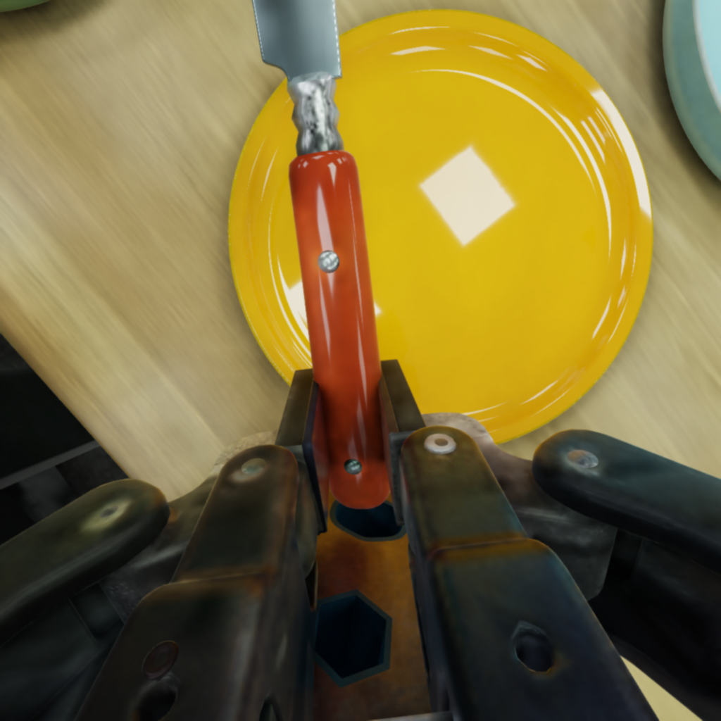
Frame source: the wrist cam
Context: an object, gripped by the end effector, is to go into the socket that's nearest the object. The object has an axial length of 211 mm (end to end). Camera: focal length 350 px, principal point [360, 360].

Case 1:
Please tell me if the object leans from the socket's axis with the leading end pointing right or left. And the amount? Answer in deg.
right, 12.8°
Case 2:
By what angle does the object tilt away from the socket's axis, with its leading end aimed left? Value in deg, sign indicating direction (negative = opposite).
-12.8
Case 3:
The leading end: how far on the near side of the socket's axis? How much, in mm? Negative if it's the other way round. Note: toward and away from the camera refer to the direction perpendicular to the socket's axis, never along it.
2.9
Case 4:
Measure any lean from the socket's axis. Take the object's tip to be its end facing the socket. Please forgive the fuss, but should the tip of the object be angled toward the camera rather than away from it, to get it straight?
Yes
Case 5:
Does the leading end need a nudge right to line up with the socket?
yes
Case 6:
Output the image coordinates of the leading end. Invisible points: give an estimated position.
[363, 502]
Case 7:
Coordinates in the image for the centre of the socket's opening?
[369, 515]
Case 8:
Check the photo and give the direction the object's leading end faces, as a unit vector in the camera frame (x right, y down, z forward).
[0.10, 0.94, 0.32]
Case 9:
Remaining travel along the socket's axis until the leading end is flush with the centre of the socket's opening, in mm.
6.4 mm
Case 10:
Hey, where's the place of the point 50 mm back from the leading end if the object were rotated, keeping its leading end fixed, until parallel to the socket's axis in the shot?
[389, 330]
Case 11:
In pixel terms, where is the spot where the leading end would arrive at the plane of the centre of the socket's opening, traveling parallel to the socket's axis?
[360, 521]
